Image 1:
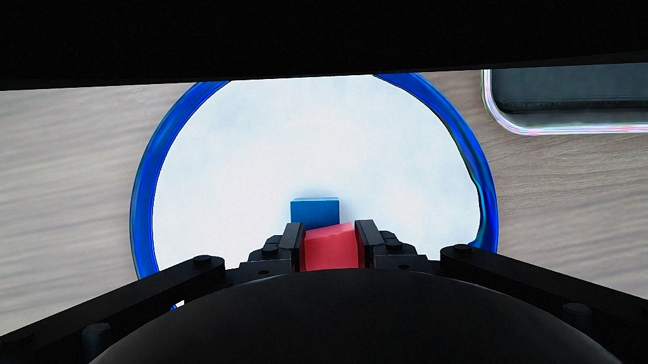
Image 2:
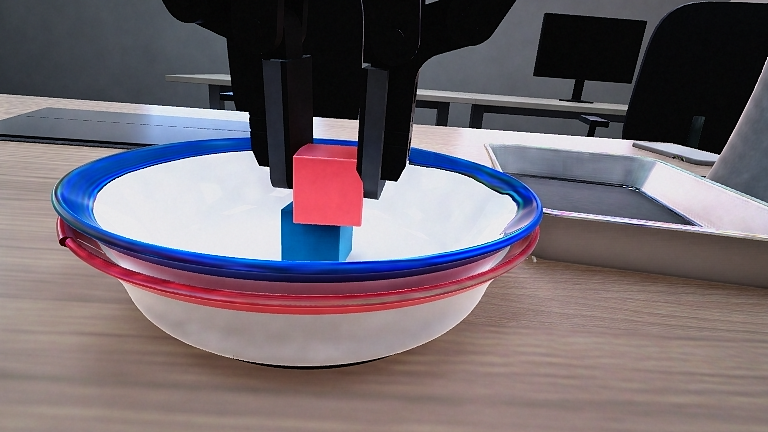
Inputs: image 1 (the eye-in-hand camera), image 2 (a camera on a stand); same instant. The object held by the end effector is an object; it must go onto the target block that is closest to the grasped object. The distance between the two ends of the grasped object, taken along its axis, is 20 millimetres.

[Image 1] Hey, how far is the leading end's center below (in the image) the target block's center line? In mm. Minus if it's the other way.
10

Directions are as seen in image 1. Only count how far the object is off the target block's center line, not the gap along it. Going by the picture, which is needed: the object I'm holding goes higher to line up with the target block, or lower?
higher

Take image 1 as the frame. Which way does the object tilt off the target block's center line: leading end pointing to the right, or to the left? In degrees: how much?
0 degrees

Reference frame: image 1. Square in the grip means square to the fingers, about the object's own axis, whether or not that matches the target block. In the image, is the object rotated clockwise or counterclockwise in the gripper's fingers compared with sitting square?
counterclockwise

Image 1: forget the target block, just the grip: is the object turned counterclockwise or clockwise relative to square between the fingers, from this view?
counterclockwise

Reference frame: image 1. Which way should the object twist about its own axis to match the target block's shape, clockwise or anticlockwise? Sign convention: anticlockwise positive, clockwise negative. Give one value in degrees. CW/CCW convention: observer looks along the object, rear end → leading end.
-10

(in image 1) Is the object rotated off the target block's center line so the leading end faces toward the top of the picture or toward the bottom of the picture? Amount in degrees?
Up, 1 degree
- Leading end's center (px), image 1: (332, 249)
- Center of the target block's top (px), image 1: (315, 225)
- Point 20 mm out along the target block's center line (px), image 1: (313, 232)
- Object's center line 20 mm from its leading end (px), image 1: (332, 261)
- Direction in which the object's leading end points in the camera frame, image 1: [0.01, -0.06, 1.00]
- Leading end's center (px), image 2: (330, 214)
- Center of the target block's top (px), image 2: (319, 203)
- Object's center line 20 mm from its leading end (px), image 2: (332, 152)
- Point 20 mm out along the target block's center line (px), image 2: (321, 146)
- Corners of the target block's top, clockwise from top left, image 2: (279, 209), (301, 192), (355, 199), (340, 216)
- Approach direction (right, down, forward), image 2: [-0.07, 0.94, 0.33]
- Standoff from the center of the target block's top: 0 mm
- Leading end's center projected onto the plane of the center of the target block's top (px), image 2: (330, 215)
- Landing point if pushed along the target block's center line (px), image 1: (332, 249)
